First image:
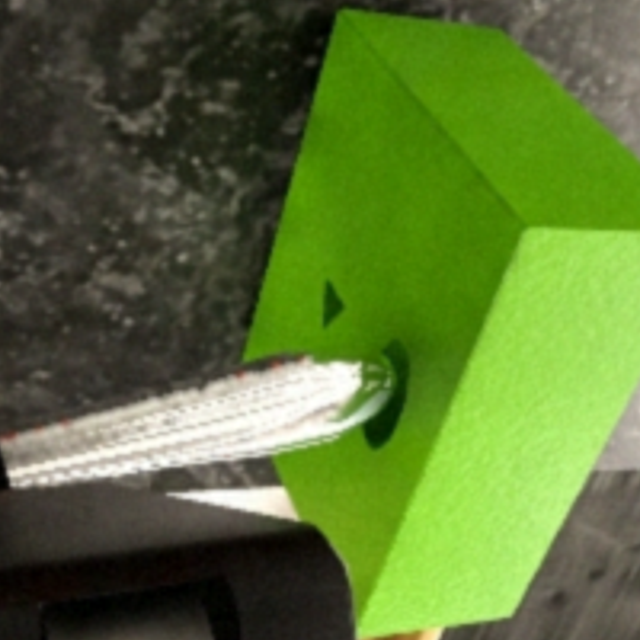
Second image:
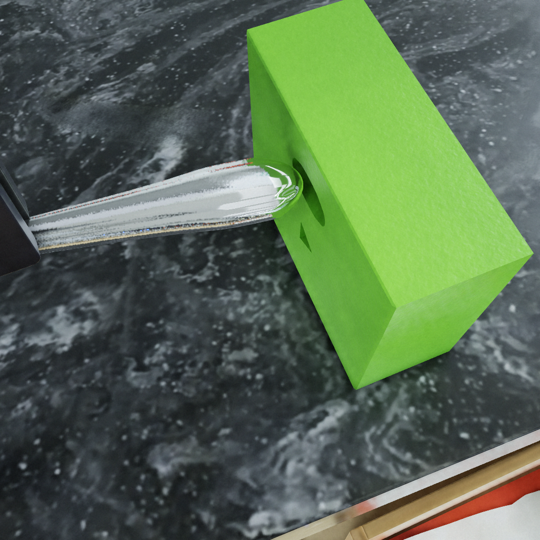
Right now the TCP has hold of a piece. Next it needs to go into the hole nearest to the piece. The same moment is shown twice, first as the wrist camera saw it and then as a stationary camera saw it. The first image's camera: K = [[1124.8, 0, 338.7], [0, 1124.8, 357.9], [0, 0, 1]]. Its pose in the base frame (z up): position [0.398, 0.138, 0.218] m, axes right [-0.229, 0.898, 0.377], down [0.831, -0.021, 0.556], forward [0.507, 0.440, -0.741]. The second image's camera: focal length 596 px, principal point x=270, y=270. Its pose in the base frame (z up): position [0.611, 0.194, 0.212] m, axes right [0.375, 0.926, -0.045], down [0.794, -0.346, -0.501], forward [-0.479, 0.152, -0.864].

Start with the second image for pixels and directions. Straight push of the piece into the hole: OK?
No. Tilt the piece's back end 6° down in the image and 9° away from the camera, pivoting on its leading end. Move the piece 4 mm down in the image and 2 mm towards the camera. Then slide it straight in.
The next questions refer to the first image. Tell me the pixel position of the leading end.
x=390, y=381
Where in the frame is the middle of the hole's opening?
x=384, y=396
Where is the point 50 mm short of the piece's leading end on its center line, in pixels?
x=147, y=425
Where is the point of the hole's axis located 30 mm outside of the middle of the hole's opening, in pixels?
x=237, y=402
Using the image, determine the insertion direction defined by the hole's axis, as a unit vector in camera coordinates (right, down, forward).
[0.90, -0.02, 0.44]
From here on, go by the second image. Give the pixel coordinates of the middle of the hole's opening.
x=308, y=191
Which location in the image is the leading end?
x=301, y=179
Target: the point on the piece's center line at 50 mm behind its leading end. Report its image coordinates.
x=140, y=216
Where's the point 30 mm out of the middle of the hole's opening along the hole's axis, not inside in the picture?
x=215, y=224
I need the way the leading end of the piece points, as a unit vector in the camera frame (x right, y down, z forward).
[0.91, -0.25, 0.31]
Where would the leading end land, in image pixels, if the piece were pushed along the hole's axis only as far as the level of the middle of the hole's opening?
x=302, y=179
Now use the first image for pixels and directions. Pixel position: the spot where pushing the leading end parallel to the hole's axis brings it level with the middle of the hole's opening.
x=392, y=381
